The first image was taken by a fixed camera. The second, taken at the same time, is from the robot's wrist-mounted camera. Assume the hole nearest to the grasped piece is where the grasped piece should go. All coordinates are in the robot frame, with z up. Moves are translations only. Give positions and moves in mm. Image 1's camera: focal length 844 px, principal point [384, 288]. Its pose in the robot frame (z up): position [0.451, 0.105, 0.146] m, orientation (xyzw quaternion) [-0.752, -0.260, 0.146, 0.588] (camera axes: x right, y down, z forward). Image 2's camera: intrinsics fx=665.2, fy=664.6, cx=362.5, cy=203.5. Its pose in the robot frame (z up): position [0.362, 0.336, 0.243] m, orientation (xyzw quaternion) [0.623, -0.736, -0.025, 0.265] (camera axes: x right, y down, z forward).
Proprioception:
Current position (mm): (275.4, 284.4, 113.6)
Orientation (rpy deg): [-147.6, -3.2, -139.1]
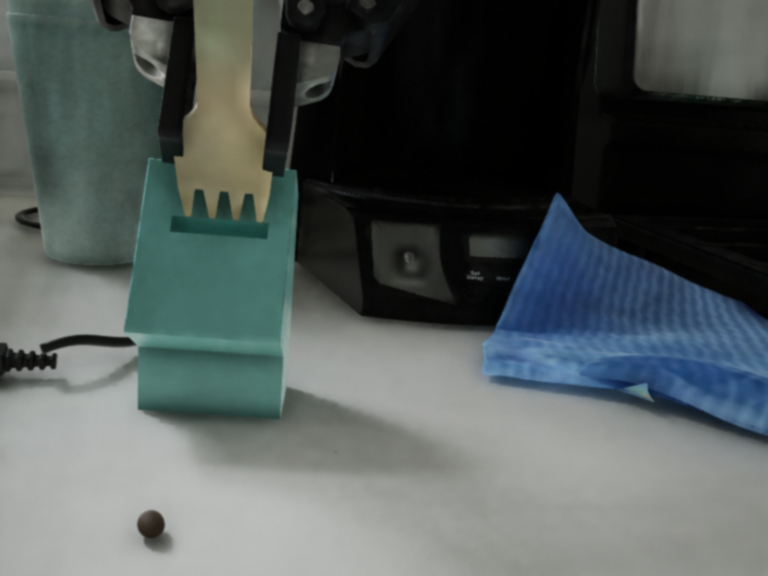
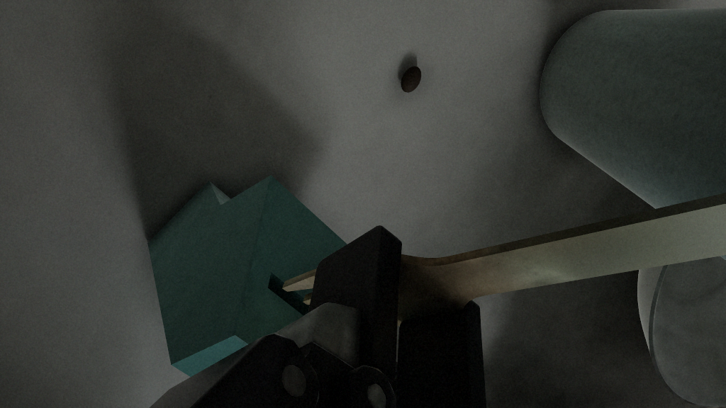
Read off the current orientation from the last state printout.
[-147.6, -3.2, -139.1]
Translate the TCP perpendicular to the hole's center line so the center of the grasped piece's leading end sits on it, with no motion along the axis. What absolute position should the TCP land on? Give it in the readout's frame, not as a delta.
(274.5, 282.4, 111.8)
